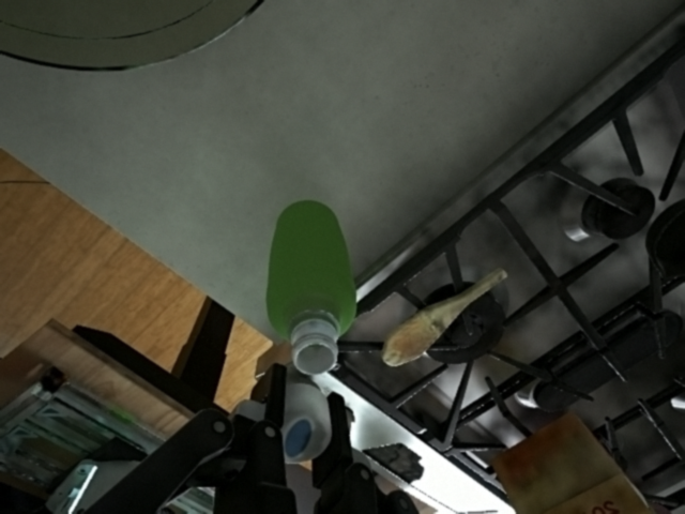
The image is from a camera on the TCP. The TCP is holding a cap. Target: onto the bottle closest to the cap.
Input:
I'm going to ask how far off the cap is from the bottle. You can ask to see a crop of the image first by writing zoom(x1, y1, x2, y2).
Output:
zoom(180, 270, 380, 470)
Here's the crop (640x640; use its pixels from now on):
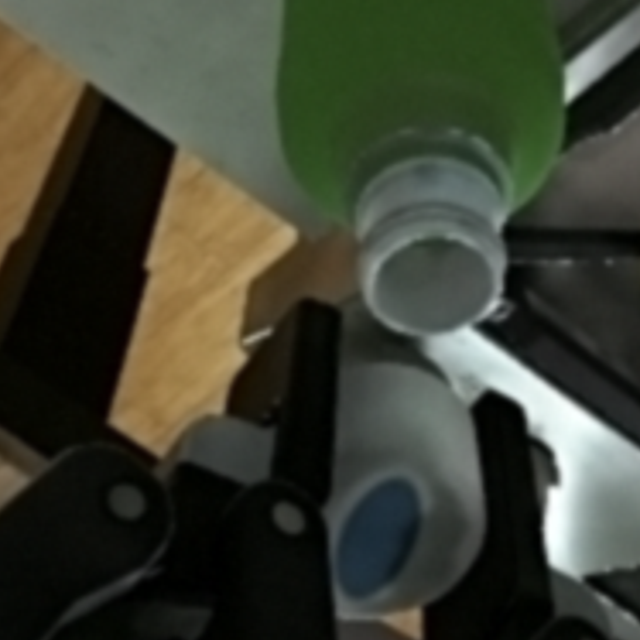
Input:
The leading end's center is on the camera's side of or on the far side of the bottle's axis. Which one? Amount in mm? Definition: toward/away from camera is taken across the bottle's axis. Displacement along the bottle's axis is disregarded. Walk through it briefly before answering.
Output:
Leading end at (373, 447), bottle at (433, 285)
Gap along the axis ≈ 40.8 mm
Pushed straight on, it lands at (376, 258)
Its miss has a component of 29.3 px towards the camera
Scale that way ≈ 4.27 px/mm
Offset = 29.3 / 4.27 = 6.9 mm
Answer: 6.9 mm to the camera's side
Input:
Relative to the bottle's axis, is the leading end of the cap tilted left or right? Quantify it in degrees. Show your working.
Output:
Leading end at (373, 447)
10 mm back along its center line: (375, 499)
If it were straight, that would be at (372, 507)
The difference has a component of 3.2 px right
At about 7.27 px/mm, that's 3.2 / 7.27 = 0.4 mm
Its tail end leans asin(0.4 / 10) = 2° that way, so its leading end points left
Answer: 2 degrees left
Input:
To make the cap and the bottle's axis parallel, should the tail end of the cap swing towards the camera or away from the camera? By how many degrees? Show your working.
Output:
If it were straight, the cap would be seen about 50° from end-on
It's seen about 42° from end-on
Its tail end leans 50 - 42 = 8° towards the camera, so its leading end points away from the camera
Answer: 8 degrees away
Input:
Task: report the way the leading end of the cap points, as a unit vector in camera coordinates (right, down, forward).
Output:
[-0.15, -0.32, 0.94]
